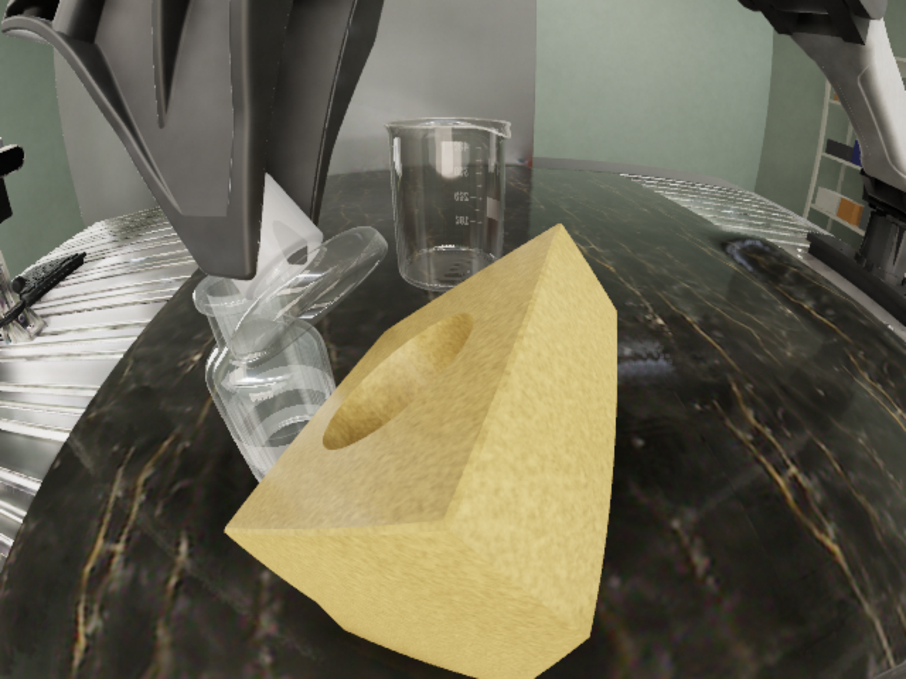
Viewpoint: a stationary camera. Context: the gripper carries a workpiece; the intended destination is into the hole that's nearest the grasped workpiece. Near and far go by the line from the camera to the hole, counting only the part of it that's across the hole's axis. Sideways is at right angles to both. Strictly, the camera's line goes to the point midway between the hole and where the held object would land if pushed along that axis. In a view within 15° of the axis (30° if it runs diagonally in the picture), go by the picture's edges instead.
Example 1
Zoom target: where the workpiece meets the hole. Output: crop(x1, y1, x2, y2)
crop(170, 210, 540, 580)
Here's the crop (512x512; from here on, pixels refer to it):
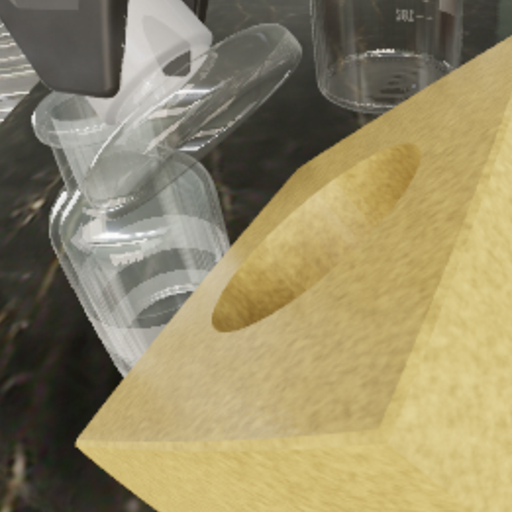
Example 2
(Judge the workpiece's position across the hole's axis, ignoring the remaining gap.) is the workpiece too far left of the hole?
yes
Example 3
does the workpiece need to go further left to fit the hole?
no
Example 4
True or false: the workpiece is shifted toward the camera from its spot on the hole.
False
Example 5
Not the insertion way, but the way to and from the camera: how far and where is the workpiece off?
2.3 mm too far from the camera
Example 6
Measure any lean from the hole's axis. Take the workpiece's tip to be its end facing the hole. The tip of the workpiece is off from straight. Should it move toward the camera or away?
away
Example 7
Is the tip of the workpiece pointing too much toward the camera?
Yes
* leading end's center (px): [207, 139]
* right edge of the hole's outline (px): [409, 143]
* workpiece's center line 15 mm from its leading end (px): [145, 62]
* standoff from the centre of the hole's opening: 19.9 mm
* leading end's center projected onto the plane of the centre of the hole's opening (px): [295, 240]
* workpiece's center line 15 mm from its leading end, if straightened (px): [142, 60]
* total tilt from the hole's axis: 6 degrees
